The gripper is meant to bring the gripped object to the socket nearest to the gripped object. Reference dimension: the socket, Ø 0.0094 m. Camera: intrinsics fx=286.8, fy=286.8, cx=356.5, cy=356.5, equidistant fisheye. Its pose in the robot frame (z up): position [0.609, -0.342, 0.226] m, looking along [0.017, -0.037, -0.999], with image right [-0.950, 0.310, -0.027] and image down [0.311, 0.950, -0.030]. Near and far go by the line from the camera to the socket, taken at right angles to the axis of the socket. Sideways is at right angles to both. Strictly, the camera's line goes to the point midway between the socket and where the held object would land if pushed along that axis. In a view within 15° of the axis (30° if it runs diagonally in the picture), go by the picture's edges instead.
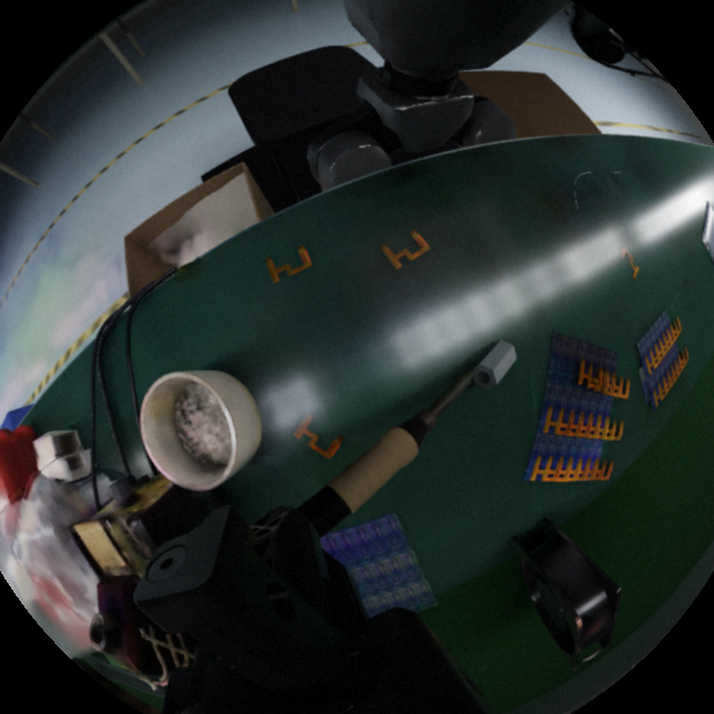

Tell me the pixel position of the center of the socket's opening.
(483, 377)
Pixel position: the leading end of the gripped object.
(473, 369)
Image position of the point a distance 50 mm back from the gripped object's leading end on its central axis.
(434, 411)
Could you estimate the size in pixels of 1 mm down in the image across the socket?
1.5
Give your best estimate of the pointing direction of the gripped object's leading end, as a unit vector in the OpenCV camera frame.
[0.71, -0.44, 0.56]
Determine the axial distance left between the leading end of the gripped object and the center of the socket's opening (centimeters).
0.14 cm
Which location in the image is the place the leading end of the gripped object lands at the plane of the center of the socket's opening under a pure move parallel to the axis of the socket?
(474, 368)
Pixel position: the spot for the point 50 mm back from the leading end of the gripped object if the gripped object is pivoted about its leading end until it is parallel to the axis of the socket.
(431, 412)
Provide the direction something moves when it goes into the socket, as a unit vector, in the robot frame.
[-0.83, -0.23, -0.51]
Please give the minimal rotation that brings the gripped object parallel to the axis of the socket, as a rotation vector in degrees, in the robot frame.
[-1, 3, 0]
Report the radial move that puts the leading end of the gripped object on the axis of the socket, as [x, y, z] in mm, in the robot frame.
[-3.6, 7.3, 2.5]
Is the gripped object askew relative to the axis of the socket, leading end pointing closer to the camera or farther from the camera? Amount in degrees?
farther, 3 deg
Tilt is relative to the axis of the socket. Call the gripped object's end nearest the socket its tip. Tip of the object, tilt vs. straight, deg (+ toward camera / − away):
-3°
